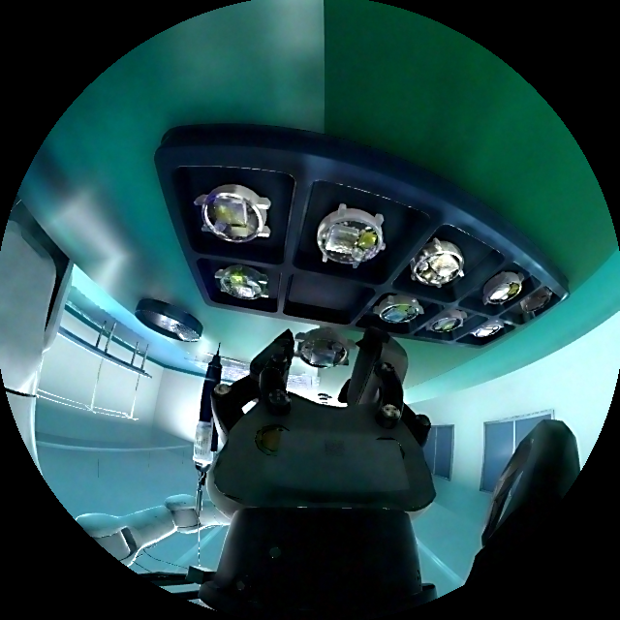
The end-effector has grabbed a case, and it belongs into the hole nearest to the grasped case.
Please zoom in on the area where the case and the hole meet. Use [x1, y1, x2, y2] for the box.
[260, 250, 410, 400]
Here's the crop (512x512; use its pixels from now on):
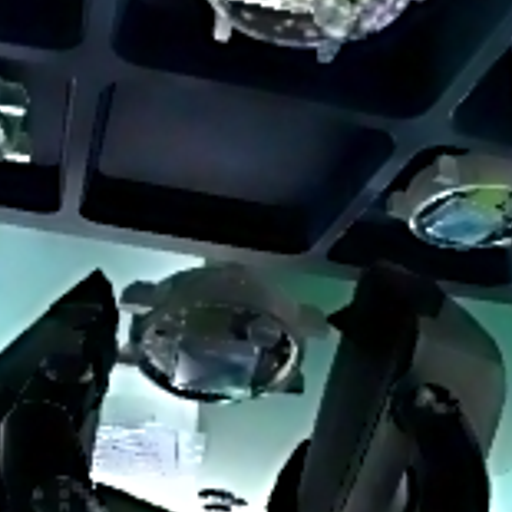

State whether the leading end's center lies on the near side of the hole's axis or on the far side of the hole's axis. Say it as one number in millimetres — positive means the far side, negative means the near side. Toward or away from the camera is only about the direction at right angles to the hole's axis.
4

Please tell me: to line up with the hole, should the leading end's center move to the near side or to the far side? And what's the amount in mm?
near side, 4 mm

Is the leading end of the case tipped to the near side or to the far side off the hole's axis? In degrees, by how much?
far side, 21°

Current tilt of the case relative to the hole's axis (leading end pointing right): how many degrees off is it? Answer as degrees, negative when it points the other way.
0
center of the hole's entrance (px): (222, 182)
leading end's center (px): (218, 321)
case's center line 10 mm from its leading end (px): (216, 357)
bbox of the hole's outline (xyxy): [78, 75, 405, 257]
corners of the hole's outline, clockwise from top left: (105, 75), (405, 136), (302, 257), (78, 219)
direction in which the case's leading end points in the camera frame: [0.09, -0.64, 0.76]
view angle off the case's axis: 49°
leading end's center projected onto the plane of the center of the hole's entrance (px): (227, 191)
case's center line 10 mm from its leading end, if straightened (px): (215, 365)
